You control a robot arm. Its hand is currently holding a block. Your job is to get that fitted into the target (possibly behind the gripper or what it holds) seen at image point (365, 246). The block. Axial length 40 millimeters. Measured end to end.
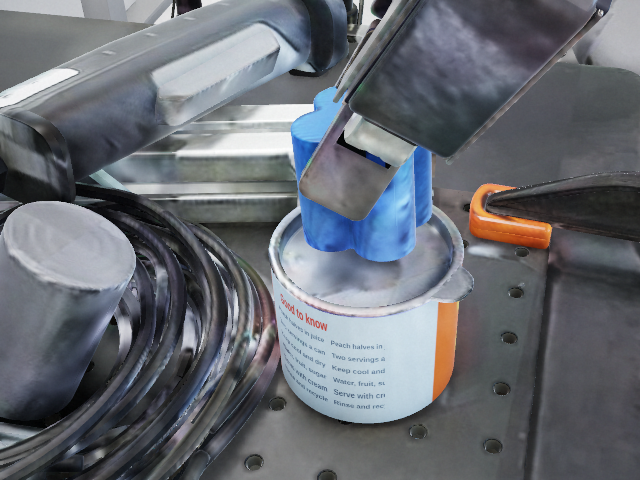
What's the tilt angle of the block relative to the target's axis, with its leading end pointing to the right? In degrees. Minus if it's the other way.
4

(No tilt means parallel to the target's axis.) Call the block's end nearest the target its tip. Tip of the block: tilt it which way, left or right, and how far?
4° to the left

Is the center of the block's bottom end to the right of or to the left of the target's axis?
Right

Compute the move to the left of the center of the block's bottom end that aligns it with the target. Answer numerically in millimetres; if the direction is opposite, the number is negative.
1.1

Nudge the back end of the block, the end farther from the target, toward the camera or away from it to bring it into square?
Toward the camera

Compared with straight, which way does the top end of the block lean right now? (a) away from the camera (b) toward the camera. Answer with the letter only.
a

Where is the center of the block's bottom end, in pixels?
(368, 223)

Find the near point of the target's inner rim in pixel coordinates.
(365, 307)

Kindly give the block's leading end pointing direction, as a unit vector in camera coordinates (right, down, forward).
[0.09, 0.80, 0.59]

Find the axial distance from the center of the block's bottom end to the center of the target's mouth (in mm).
9.5

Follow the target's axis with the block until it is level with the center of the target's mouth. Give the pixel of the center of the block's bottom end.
(368, 245)

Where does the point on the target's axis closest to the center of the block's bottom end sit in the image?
(365, 223)
